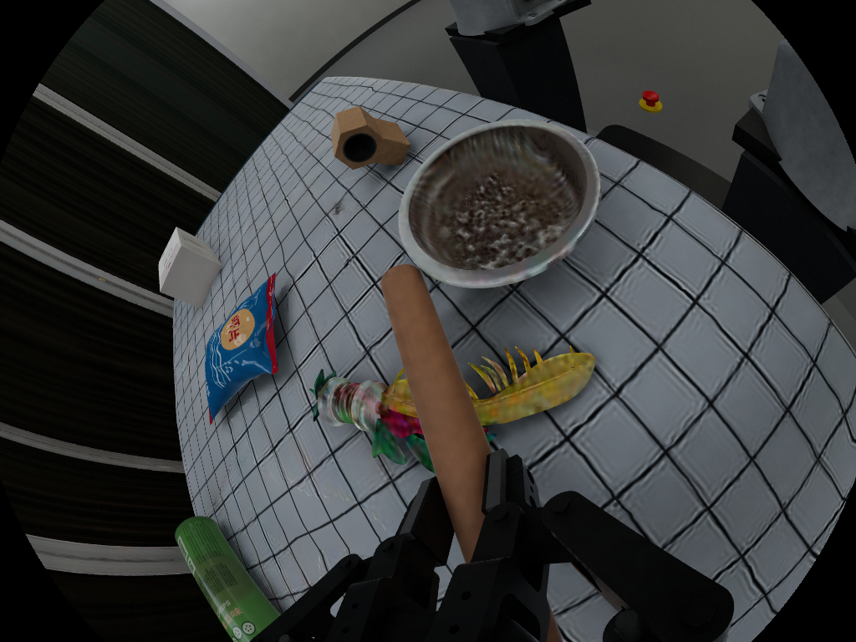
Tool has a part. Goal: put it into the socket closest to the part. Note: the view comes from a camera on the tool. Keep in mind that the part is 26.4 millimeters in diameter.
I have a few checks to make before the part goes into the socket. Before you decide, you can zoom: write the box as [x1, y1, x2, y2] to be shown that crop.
[230, 60, 570, 400]
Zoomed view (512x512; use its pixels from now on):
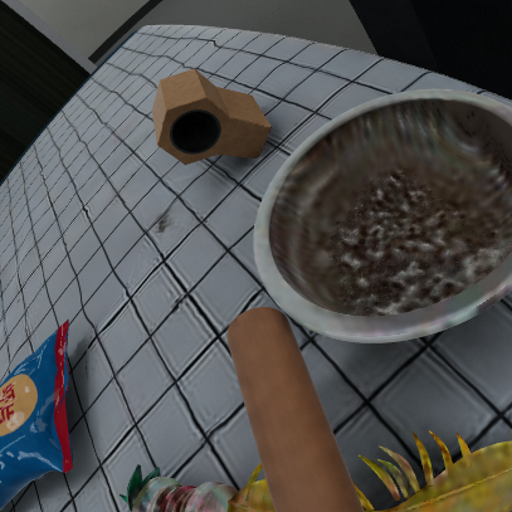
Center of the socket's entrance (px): [195, 132]
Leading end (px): [257, 330]
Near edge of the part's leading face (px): [250, 308]
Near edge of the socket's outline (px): [189, 113]
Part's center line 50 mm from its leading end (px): [291, 429]
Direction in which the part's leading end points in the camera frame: [-0.28, -0.77, 0.58]
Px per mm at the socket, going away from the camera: 1.3
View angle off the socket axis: 27.7°
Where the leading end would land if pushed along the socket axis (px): [195, 132]
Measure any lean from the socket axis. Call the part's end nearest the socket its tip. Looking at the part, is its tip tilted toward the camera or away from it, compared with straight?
away
